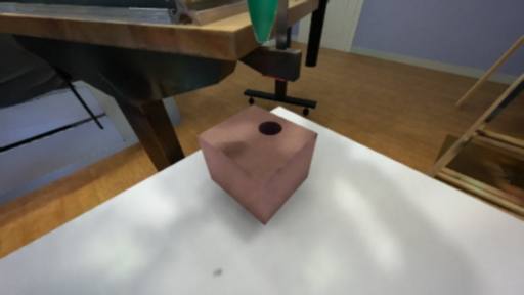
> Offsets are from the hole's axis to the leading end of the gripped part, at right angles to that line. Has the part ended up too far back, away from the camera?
No

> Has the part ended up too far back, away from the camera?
No

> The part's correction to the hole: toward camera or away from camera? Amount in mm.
Away from camera, 3 mm.

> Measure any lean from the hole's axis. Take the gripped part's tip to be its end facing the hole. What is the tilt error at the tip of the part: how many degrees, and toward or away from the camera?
7° toward the camera

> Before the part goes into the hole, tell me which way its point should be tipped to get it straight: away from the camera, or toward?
Away

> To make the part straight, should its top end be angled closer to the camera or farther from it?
It should be angled closer to the camera.

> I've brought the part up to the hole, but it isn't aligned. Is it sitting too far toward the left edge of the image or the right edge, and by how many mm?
The left edge, 3 mm

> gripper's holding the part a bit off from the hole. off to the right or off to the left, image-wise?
to the left

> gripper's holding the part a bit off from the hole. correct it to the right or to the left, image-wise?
to the right
